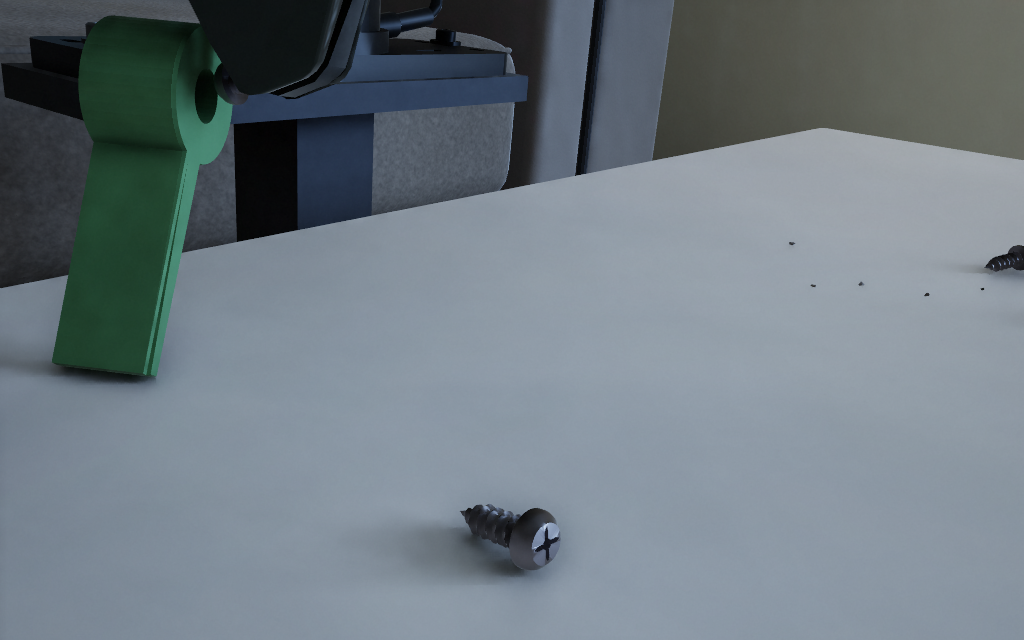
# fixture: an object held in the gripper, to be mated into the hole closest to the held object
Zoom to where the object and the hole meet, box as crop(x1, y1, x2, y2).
crop(130, 0, 280, 150)
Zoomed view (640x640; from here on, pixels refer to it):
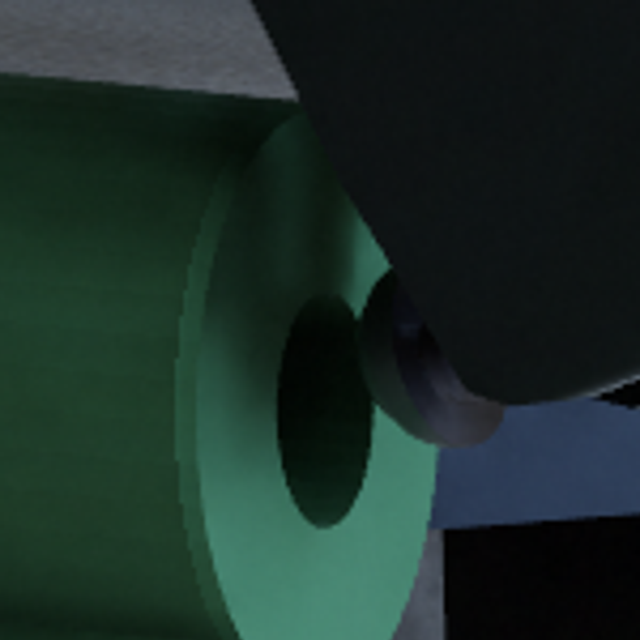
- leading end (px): (396, 360)
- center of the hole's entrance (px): (326, 410)
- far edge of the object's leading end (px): (453, 361)
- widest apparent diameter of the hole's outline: 237 px
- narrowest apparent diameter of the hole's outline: 97 px
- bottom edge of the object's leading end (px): (410, 455)
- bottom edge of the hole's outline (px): (323, 529)
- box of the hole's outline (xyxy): [276, 291, 373, 528]
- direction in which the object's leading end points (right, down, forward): [-0.94, 0.05, 0.35]
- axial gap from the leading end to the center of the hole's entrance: 3.2 mm
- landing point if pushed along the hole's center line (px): (304, 351)
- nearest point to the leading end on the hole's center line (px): (417, 419)

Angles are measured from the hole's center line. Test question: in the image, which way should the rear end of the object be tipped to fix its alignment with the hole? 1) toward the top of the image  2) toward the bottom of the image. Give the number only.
2

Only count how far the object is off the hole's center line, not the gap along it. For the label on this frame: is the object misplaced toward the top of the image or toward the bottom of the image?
Top

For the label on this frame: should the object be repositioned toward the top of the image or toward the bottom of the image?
Bottom

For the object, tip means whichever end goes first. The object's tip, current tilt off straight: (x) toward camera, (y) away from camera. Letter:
y

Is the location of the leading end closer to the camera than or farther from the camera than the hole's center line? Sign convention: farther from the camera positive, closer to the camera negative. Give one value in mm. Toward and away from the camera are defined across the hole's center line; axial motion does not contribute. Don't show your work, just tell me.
-1.9

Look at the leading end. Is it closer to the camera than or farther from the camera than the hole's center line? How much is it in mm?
closer, 1.9 mm
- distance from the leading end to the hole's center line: 2.7 mm
